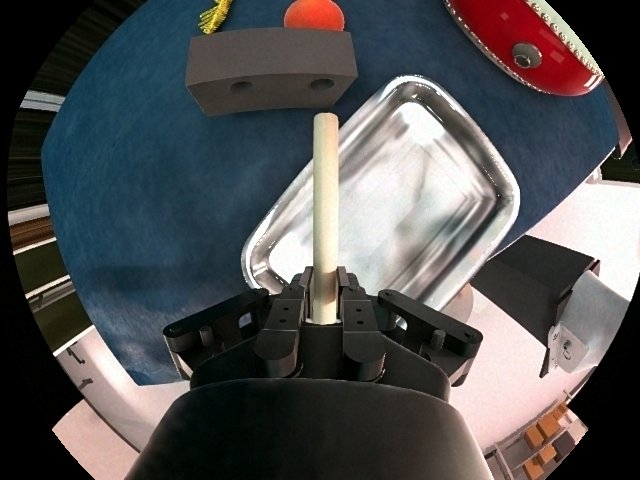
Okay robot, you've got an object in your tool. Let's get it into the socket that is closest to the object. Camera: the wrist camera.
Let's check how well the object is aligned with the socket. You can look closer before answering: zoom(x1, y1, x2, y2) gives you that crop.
zoom(240, 40, 390, 190)
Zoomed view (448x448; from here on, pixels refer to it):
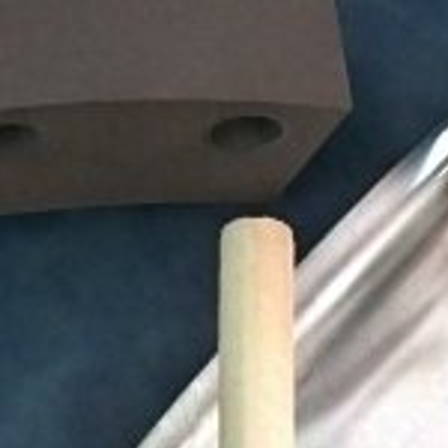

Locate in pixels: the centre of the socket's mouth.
[246, 132]

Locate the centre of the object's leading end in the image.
[256, 224]

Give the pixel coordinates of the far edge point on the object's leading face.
[257, 235]

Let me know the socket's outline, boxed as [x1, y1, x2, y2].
[208, 116, 283, 148]

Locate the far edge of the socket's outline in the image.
[247, 147]

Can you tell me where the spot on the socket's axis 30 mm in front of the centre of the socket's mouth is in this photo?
[257, 246]

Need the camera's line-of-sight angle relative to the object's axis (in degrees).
68

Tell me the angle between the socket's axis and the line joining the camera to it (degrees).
63

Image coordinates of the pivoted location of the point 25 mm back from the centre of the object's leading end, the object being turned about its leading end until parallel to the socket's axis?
[266, 326]

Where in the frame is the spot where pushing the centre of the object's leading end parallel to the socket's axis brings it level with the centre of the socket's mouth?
[247, 136]

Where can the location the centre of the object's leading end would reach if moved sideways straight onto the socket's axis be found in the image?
[255, 221]

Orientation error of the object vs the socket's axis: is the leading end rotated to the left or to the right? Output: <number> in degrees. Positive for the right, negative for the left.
5

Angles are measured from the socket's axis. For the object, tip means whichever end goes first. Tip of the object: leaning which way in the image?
Right

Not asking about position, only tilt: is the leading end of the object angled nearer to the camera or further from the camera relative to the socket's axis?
Further
